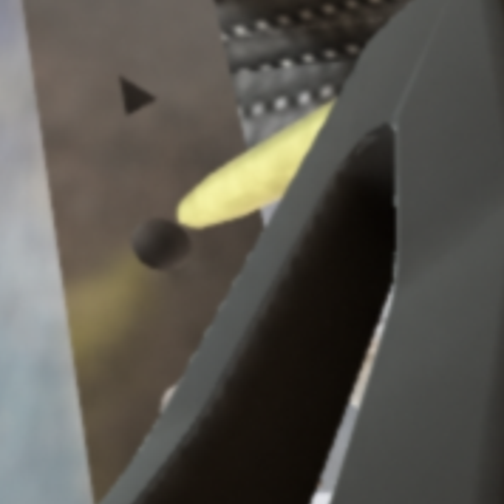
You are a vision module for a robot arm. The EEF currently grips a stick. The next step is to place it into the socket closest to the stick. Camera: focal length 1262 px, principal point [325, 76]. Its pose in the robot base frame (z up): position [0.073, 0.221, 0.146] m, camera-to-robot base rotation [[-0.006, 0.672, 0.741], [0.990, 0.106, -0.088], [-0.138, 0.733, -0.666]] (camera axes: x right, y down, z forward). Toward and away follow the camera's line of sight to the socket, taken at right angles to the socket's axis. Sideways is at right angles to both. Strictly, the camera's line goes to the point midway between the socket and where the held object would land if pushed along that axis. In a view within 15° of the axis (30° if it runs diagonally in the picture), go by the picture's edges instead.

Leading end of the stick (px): [184, 218]
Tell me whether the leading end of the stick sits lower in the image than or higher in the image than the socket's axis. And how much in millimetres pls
Higher, 1 mm
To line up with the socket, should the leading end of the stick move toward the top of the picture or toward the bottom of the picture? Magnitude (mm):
Down, 1 mm
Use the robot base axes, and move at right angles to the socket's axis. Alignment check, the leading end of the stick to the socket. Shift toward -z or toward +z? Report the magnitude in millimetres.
+z, 1 mm
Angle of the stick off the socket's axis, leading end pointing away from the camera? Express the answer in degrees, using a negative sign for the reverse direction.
+12
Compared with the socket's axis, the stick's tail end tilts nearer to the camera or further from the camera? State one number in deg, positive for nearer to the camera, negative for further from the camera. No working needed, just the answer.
+12
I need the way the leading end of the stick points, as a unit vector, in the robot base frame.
[0.81, -0.53, -0.24]
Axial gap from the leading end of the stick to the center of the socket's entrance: 5 mm
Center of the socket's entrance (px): [161, 244]
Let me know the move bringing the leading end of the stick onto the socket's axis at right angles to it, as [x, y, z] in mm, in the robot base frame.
[0.1, 0.2, 0.7]
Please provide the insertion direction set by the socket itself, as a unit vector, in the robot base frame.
[0.83, -0.56, 0.00]
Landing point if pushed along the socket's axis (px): [161, 238]
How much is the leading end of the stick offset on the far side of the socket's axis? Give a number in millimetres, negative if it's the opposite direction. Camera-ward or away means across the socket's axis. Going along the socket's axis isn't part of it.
0
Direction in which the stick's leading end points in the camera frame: [-0.50, 0.31, 0.81]
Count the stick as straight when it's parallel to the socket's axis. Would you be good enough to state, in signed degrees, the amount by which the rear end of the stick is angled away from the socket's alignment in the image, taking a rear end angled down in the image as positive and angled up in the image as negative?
+6°
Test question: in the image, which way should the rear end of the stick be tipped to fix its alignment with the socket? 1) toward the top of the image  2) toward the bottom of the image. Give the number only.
1
